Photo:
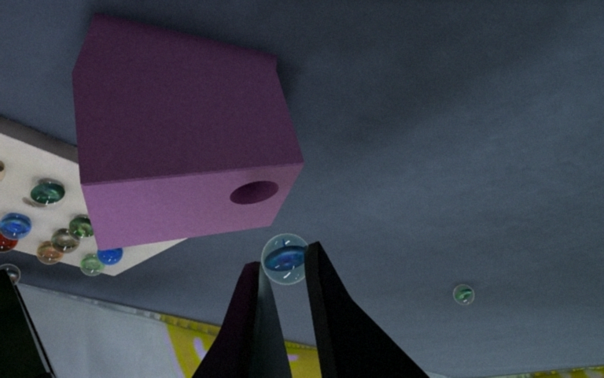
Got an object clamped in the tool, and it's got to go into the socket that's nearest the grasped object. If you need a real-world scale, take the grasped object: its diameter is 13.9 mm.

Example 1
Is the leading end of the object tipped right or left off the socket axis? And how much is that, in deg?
right, 1°
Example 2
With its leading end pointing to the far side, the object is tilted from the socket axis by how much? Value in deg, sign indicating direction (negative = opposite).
+16
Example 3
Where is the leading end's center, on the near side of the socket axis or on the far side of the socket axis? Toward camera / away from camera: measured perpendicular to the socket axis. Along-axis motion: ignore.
far side
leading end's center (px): x=281, y=238
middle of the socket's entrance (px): x=254, y=193
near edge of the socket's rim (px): x=251, y=182
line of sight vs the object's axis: 56°
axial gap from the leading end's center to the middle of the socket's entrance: 14.5 mm
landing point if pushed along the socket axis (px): x=269, y=193
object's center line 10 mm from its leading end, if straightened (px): x=290, y=271
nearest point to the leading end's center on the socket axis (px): x=266, y=239
